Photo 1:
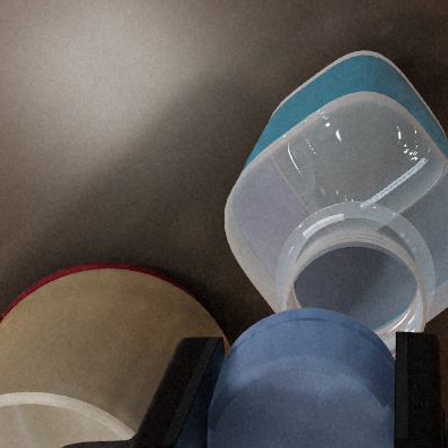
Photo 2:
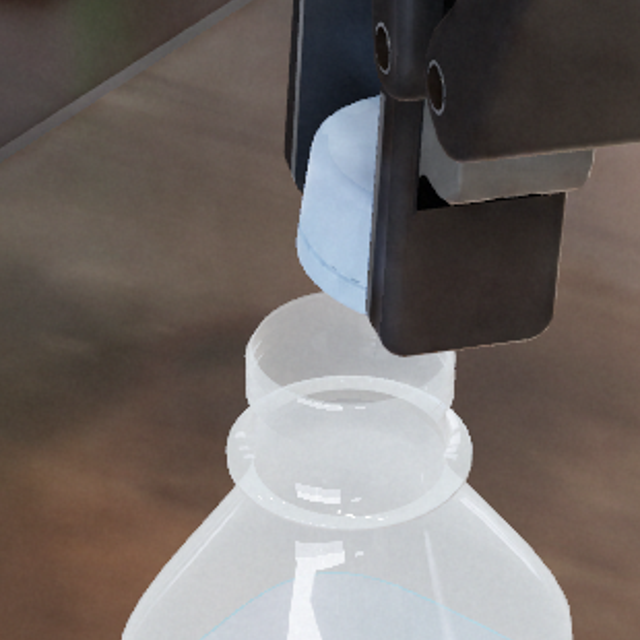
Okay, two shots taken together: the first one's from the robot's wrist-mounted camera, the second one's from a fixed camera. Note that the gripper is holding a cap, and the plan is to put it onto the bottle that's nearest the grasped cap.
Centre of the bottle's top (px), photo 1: (354, 312)
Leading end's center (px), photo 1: (309, 392)
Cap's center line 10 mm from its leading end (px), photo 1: (304, 428)
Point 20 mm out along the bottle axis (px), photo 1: (353, 359)
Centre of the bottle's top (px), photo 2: (350, 349)
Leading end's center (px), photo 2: (419, 259)
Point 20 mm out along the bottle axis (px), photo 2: (352, 218)
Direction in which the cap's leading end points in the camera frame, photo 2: [-0.14, 0.83, 0.53]
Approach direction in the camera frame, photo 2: [-0.03, 0.84, 0.55]
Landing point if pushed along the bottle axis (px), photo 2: (417, 373)
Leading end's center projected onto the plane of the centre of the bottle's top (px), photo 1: (315, 347)

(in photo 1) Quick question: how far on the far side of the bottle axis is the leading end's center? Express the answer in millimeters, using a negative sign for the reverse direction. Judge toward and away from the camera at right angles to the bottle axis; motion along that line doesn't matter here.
7.2

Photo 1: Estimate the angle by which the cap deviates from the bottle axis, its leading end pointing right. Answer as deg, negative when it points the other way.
1.1

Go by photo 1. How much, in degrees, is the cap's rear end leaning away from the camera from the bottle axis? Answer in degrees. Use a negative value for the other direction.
6.5

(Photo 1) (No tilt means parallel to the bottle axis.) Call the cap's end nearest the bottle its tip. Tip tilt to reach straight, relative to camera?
6.5° away from the camera.
